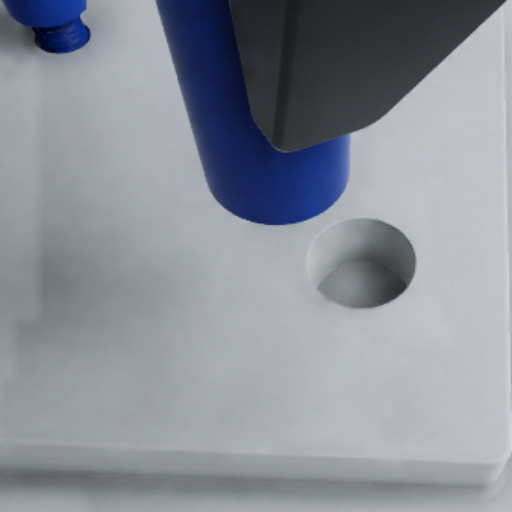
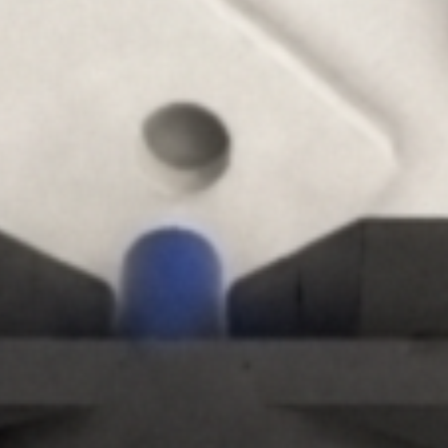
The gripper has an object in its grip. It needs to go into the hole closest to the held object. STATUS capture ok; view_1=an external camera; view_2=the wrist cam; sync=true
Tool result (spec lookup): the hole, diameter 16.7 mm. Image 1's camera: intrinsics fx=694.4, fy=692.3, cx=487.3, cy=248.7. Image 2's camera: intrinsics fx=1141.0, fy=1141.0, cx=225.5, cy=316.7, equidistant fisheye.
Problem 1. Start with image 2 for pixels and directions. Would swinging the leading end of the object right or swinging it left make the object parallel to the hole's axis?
Right
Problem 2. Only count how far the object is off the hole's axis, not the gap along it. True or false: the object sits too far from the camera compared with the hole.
True
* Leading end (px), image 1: (279, 169)
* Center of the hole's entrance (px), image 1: (362, 260)
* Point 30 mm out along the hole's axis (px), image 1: (360, 131)
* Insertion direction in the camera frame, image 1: [-0.14, 0.55, 0.83]
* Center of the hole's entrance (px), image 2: (182, 149)
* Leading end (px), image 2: (171, 274)
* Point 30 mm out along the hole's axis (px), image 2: (170, 207)
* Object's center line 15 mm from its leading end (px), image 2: (170, 315)
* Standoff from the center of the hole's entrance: 29.9 mm
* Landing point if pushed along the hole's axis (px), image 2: (183, 207)
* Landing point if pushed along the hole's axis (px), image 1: (300, 295)
